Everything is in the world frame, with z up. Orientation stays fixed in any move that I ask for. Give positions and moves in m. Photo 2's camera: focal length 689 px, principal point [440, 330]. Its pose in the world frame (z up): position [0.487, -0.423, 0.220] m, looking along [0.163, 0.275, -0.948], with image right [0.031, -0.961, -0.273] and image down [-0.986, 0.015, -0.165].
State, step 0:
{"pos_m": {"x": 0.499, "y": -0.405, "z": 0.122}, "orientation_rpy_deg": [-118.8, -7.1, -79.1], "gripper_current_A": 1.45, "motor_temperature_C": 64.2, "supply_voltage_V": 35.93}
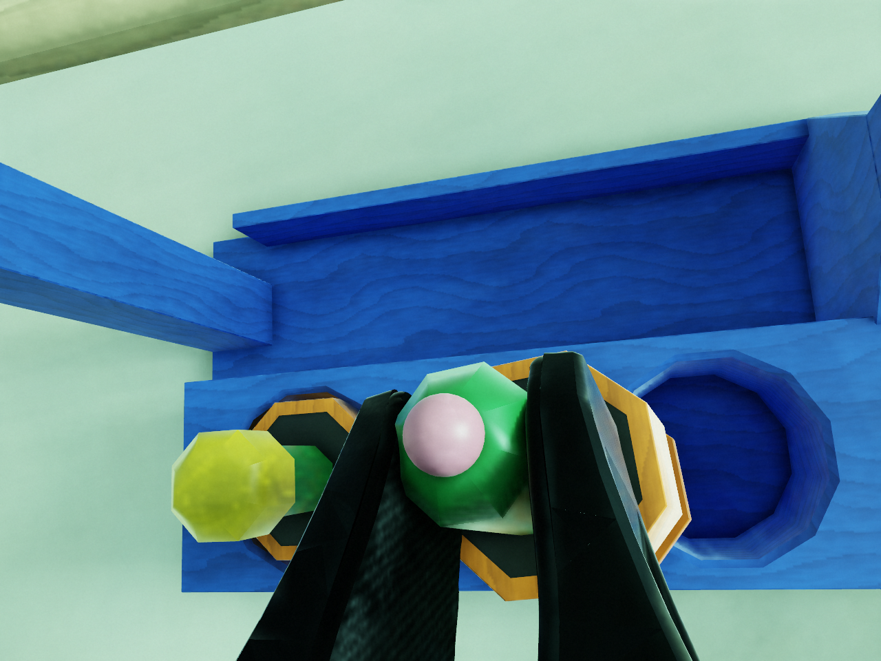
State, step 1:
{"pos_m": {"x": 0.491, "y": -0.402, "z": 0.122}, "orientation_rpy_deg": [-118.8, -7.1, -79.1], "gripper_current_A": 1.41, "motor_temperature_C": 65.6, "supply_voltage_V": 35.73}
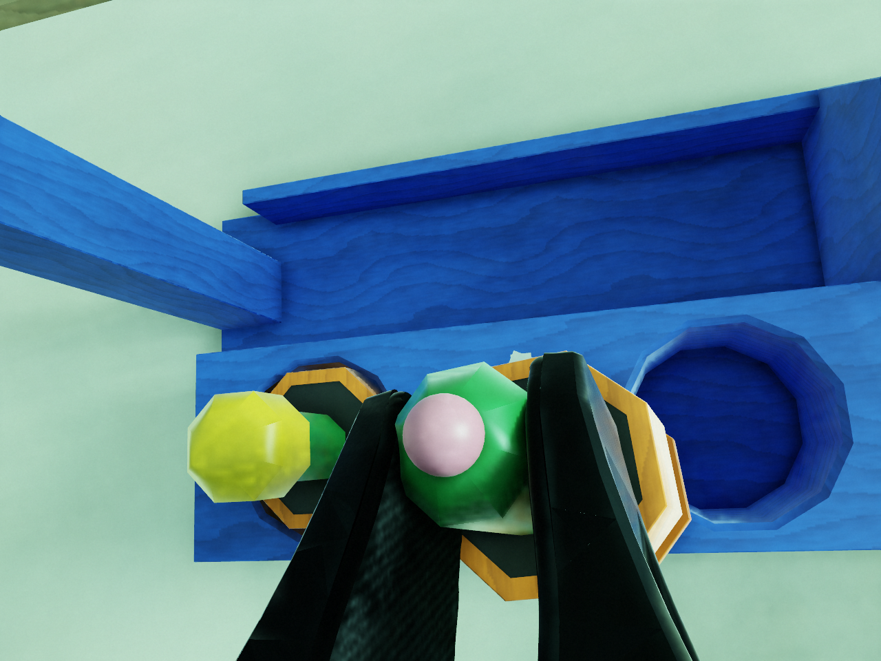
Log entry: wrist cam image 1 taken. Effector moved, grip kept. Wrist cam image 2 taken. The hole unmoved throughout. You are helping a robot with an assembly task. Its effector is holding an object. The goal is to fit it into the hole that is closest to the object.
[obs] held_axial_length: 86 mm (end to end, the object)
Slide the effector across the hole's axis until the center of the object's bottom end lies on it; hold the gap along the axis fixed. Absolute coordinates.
{"x": 0.508, "y": -0.432, "z": 0.122}

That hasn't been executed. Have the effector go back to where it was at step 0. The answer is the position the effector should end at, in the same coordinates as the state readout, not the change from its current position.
{"x": 0.499, "y": -0.405, "z": 0.122}
